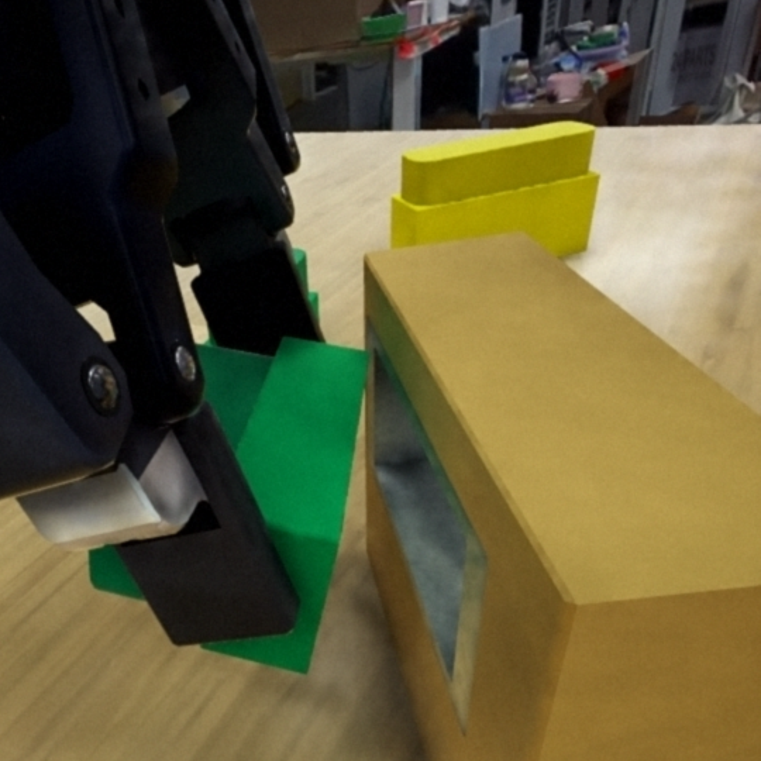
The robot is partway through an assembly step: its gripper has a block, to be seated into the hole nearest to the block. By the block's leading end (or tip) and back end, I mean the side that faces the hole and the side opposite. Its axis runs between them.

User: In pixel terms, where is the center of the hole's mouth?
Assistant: [408, 493]
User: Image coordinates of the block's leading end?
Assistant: [342, 494]
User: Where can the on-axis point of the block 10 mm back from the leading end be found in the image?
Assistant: [290, 483]
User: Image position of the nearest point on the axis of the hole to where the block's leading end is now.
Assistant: [342, 500]
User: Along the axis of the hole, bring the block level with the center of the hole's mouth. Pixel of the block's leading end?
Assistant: [408, 486]
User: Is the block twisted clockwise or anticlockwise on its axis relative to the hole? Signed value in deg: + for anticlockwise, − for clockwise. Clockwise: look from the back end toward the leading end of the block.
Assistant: 0.3
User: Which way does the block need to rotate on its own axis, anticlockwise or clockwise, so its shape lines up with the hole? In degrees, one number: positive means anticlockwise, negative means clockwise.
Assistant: -0.3
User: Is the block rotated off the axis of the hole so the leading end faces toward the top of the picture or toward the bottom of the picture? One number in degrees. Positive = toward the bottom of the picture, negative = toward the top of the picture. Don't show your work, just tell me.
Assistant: 18.8
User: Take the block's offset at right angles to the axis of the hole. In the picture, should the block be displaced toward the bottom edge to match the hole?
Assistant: Yes
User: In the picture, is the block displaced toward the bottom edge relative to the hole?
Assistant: No
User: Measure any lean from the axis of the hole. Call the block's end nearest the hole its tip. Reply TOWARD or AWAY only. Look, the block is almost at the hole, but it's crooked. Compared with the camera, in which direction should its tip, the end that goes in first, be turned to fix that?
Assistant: AWAY
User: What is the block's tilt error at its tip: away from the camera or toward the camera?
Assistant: The tip is off by 4.5° toward the camera.
